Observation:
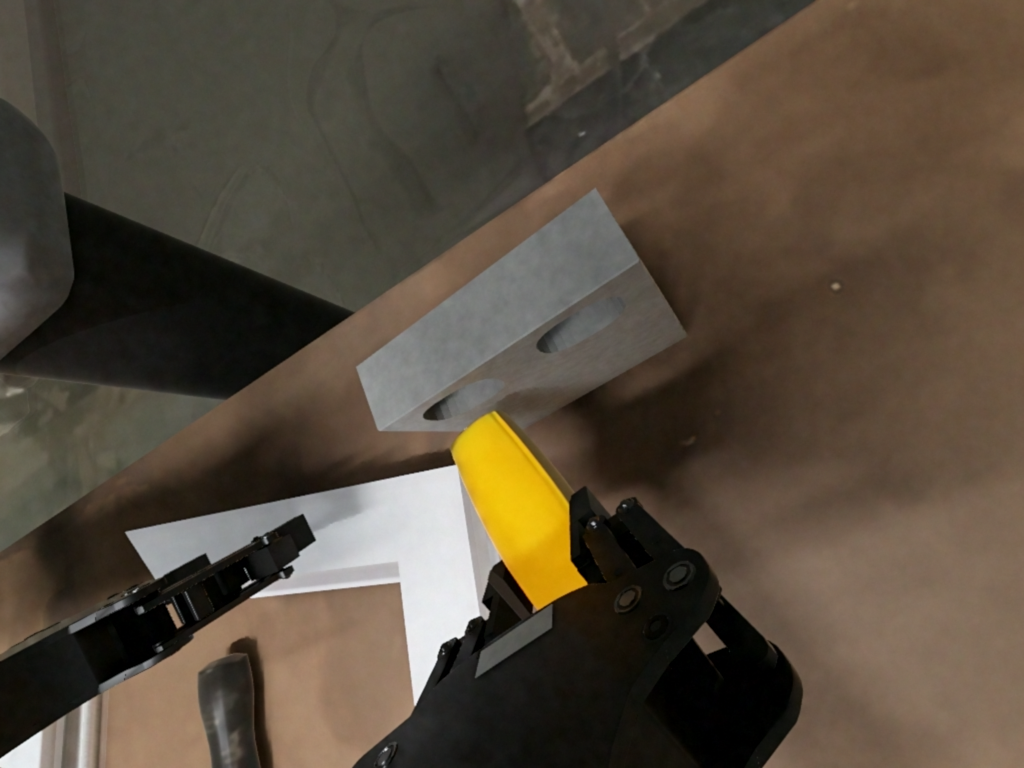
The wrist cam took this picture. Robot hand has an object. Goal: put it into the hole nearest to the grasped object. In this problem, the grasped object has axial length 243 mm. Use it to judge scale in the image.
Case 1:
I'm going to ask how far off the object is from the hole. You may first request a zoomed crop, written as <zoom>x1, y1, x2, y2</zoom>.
<zoom>370, 250, 730, 610</zoom>
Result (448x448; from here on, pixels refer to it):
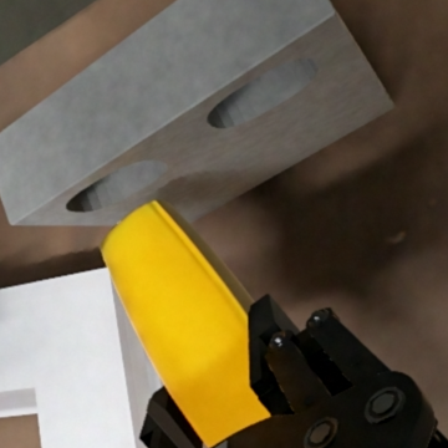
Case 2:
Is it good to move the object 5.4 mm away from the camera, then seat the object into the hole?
Not yet. That move goes the wrong way. Tilt the object's tail end 9.3° left and 8.6° away from the camera, pivoting on its leading end. Move the object 5.4 mm toward the camera. Then push it straight in.
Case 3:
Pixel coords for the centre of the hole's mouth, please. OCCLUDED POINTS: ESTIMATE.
x=117, y=187
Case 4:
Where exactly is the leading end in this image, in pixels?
x=130, y=219
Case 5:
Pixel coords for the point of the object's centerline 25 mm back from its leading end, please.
x=174, y=286
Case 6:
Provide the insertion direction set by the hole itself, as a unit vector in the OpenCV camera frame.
[-0.40, -0.87, 0.30]
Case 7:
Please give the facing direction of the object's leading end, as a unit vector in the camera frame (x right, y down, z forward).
[-0.53, -0.74, 0.41]
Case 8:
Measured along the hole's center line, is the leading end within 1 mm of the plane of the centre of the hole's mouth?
no
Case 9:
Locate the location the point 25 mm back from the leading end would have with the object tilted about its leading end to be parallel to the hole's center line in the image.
x=162, y=295
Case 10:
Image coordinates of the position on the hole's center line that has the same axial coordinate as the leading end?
x=128, y=215
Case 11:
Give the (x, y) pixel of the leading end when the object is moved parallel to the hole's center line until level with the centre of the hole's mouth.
x=119, y=192
